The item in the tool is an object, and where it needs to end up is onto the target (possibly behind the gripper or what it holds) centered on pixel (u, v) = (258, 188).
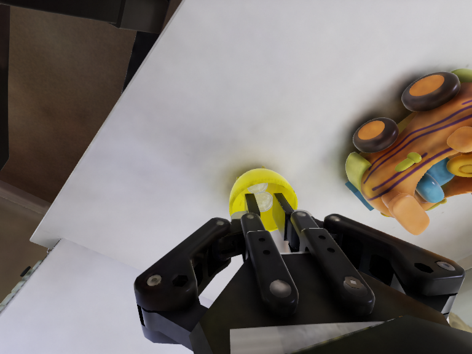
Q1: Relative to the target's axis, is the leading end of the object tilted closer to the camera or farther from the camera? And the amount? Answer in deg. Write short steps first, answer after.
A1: Leading end at [261, 199]
10 mm back along its center line: [263, 207]
If it were straight, that would be at [263, 207]
The difference has a component of 0.2 px closer to the camera
At about 0.94 px/mm, that's 0.2 / 0.94 = 0.2 mm
Its rear end leans asin(0.2 / 10) = 1° that way, so its leading end points farther from the camera
Answer: farther, 1 deg

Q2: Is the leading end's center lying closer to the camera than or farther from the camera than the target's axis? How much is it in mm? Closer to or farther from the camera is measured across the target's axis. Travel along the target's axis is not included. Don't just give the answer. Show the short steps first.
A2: Leading end at [261, 199], target at [258, 188]
Gap along the axis ≈ 19.5 mm
Pushed straight on, it lands at [257, 186]
Its miss has a component of 1.4 px closer to the camera
Scale that way ≈ 0.87 px/mm
Offset = 1.4 / 0.87 = 1.6 mm
Answer: closer, 1.6 mm

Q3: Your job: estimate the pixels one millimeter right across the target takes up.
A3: 1.1
